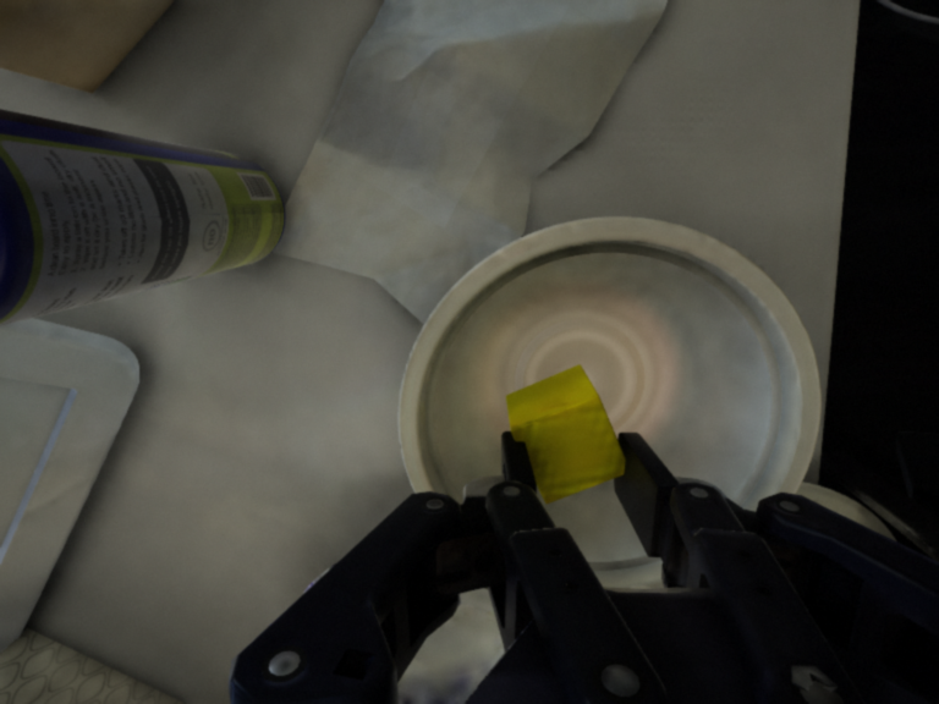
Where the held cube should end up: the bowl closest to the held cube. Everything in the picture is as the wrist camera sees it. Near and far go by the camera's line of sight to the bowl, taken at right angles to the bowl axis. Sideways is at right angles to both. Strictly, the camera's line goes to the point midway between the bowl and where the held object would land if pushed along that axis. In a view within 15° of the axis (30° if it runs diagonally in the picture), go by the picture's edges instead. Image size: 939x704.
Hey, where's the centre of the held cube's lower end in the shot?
(557, 413)
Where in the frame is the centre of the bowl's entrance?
(604, 430)
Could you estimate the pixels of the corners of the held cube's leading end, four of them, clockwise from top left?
(505, 395), (580, 363), (608, 430), (536, 459)
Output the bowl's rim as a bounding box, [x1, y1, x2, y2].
[420, 241, 796, 584]
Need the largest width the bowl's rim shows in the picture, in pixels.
380 px
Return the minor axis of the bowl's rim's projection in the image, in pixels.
340 px
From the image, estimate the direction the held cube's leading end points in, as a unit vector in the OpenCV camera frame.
[0.01, -0.30, 0.95]
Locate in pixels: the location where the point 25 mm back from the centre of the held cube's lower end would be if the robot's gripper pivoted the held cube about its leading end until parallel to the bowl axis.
(566, 444)
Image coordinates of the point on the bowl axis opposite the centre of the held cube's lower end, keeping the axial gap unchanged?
(605, 433)
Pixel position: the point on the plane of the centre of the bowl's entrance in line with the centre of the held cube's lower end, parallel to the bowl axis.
(556, 410)
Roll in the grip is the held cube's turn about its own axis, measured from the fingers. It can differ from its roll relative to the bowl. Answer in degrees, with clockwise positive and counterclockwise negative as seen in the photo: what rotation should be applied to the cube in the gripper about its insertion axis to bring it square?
+25°
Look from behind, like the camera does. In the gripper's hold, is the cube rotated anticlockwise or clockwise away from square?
It's rotated anticlockwise by 25 degrees.
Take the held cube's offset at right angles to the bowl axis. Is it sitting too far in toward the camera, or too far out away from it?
Too far in toward the camera
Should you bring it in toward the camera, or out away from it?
Out away from it
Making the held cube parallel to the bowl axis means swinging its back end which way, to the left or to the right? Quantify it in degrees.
Left, 1°
